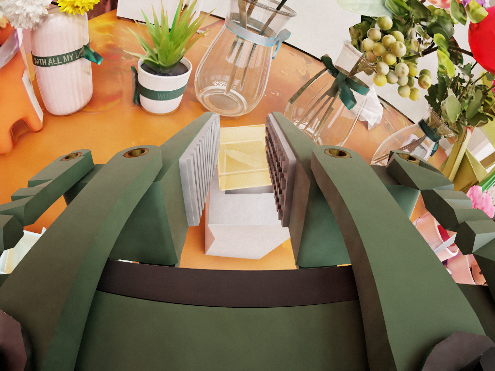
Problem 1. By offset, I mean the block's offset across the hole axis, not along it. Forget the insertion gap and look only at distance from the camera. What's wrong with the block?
Too far from the camera.
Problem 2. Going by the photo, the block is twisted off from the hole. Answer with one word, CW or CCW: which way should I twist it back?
CW
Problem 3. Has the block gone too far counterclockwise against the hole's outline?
Yes
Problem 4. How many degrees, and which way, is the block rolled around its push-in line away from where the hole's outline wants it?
6° counterclockwise.
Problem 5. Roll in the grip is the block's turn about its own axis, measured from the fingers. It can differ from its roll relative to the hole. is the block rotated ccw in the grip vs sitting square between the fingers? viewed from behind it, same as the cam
yes
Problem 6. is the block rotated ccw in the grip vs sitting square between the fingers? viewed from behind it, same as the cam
yes
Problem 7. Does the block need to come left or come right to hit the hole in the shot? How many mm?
Right, 4.5 mm
